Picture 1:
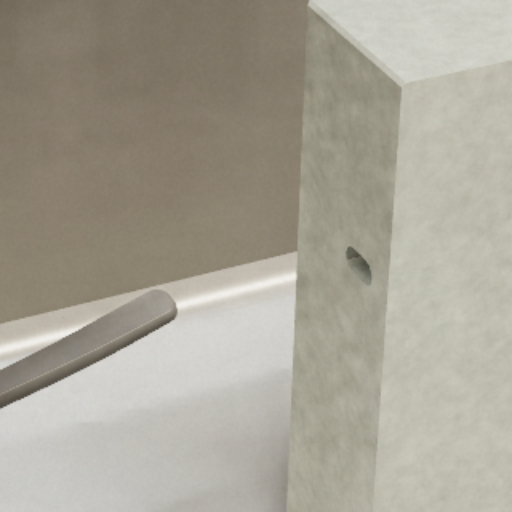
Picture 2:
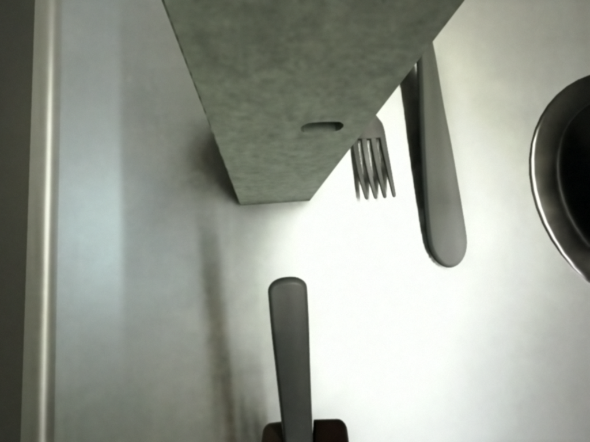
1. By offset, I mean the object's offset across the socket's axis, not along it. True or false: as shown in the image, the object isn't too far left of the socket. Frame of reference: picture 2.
False

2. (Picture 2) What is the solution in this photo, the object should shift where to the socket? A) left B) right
B

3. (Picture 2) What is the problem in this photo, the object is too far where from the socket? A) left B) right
A

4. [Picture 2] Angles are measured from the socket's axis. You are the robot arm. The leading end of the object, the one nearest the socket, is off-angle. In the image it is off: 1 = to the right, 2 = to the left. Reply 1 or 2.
1

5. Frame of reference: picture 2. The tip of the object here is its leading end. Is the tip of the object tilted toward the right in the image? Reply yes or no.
yes

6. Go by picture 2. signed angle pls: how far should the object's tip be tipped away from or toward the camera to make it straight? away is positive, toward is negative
+17°

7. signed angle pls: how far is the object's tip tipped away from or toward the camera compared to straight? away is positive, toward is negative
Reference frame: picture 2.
-17°

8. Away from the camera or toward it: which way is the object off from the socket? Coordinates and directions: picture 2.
away

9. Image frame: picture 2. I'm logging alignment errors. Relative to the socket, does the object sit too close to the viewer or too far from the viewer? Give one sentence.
It sits too far from the viewer.

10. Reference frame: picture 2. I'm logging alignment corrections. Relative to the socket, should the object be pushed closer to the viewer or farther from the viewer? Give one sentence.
It should be pushed closer to the viewer.
